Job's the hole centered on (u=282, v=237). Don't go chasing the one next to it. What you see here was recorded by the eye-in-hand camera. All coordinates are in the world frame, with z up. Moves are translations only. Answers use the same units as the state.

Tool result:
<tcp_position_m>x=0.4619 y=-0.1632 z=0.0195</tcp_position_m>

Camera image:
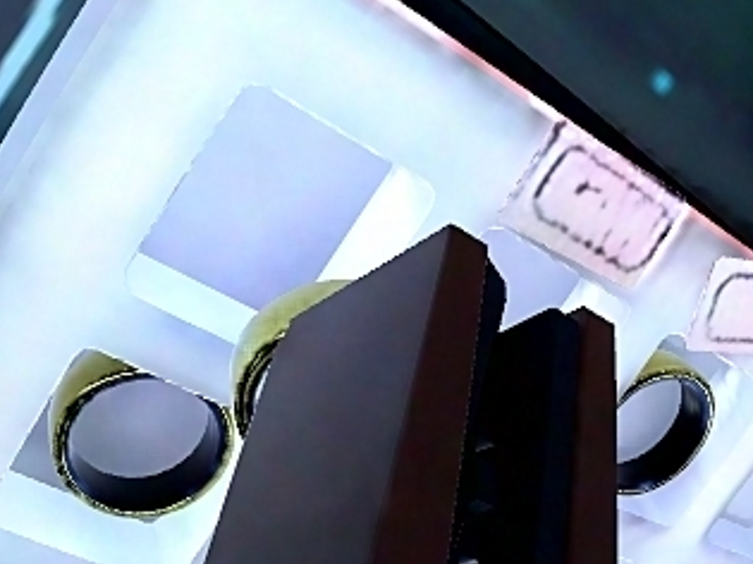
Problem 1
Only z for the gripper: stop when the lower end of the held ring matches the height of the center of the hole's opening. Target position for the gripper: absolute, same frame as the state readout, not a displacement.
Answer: x=0.4619 y=-0.1632 z=0.0104
